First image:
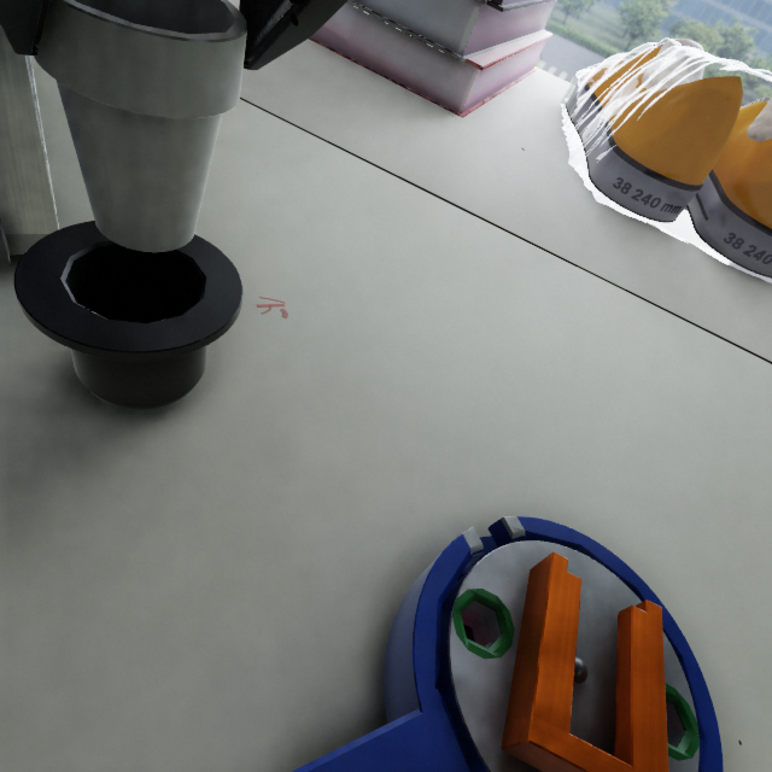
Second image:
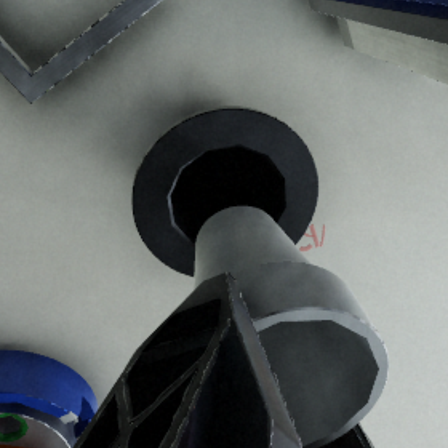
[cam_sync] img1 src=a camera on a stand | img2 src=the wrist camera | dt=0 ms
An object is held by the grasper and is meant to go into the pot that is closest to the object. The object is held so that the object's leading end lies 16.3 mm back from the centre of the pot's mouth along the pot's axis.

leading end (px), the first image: (146, 224)
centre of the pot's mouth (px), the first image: (137, 277)
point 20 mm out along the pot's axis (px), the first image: (133, 204)
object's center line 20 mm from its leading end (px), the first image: (145, 136)
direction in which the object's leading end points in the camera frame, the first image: [-0.32, 0.63, 0.71]
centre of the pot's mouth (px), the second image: (228, 202)
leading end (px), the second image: (237, 242)
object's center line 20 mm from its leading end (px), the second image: (256, 295)
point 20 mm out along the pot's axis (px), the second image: (244, 240)
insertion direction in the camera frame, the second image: [-0.17, -0.44, 0.88]
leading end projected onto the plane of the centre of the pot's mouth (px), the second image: (225, 211)
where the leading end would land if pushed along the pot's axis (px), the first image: (149, 282)

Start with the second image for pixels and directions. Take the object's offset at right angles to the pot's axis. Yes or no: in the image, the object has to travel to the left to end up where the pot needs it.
No

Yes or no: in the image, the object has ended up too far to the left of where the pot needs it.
Yes

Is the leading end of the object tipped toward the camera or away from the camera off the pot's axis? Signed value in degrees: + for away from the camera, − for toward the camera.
-1

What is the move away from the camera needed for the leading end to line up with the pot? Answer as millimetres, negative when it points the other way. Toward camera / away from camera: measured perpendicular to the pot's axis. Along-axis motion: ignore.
-2.4

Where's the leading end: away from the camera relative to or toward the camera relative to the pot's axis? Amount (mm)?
2.4 mm away

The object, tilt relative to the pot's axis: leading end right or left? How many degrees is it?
1 deg right

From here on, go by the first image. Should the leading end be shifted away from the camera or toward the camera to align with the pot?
away

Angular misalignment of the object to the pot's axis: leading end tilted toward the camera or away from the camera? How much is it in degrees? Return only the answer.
1 deg away
